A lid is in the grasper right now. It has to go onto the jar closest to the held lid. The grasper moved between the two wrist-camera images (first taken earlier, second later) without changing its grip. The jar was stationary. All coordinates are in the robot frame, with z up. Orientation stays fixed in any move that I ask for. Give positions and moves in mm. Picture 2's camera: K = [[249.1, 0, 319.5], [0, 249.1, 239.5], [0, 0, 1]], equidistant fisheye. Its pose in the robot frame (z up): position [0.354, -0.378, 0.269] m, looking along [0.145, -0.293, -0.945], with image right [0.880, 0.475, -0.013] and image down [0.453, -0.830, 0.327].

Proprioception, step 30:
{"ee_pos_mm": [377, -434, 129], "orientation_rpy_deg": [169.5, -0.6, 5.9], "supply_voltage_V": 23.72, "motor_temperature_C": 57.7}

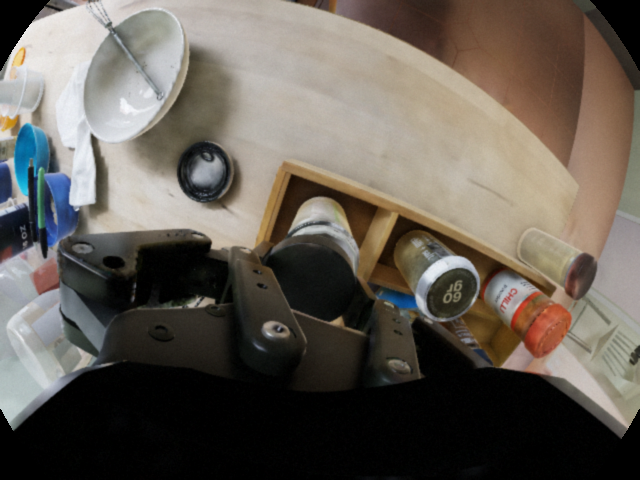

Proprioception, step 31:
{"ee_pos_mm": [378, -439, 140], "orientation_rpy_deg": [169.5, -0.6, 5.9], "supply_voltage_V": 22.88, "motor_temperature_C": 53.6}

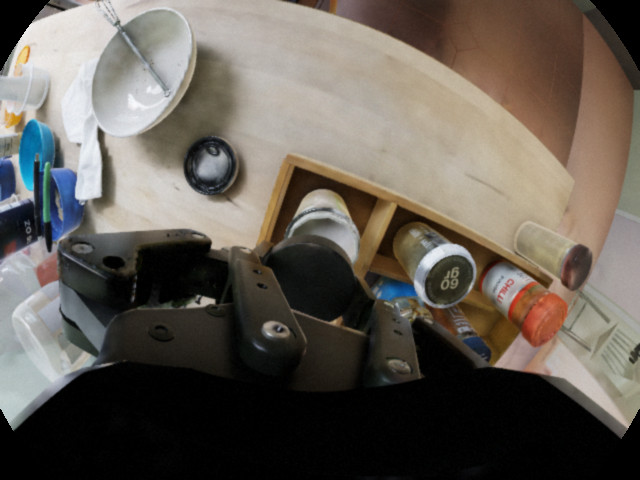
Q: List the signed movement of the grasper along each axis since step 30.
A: [1, -5, 11]
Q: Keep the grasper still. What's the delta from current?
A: [0, 0, 0]
